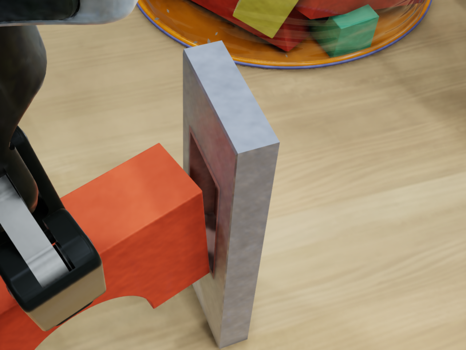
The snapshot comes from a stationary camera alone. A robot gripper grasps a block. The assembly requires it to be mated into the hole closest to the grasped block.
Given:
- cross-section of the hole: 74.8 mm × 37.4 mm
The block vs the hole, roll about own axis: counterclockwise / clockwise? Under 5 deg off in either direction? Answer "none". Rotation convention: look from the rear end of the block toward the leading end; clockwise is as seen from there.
none

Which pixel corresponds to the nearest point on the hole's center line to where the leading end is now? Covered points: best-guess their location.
[185, 211]

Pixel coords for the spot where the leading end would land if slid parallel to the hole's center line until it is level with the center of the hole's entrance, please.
[202, 206]

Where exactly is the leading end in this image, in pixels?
[186, 211]

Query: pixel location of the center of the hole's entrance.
[202, 206]

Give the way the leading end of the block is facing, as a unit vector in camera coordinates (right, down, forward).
[0.80, -0.49, 0.35]

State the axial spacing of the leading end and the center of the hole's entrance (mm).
8.8

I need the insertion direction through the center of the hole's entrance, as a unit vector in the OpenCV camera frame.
[0.93, -0.26, 0.27]

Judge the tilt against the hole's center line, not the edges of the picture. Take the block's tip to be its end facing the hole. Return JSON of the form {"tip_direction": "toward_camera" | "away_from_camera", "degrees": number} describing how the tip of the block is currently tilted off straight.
{"tip_direction": "away_from_camera", "degrees": 5}

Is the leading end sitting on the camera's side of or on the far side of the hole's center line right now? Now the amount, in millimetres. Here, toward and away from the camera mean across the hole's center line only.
Unclear from this view: somewhere between 8.0 mm to the camera's side and 3.0 mm to the far side. I'd look again from closer, or from another side.

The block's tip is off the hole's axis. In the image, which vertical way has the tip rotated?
Up

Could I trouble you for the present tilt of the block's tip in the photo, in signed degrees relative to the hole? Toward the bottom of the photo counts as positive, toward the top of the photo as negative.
-15°
